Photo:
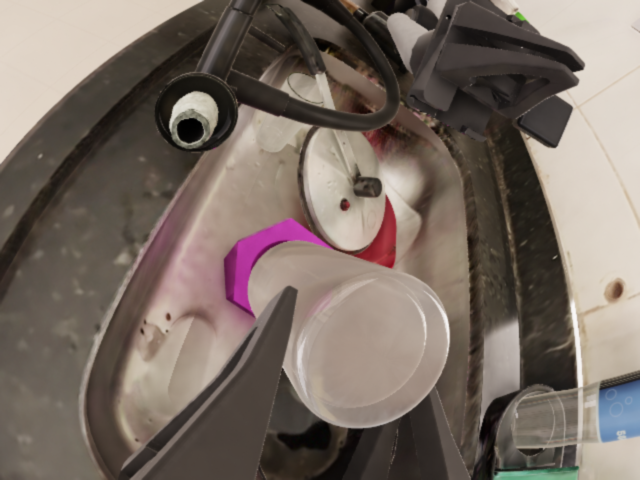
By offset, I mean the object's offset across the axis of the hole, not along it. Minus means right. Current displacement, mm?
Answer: 7.1 mm
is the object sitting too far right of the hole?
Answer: no
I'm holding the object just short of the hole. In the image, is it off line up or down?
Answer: up
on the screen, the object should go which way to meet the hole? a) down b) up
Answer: a
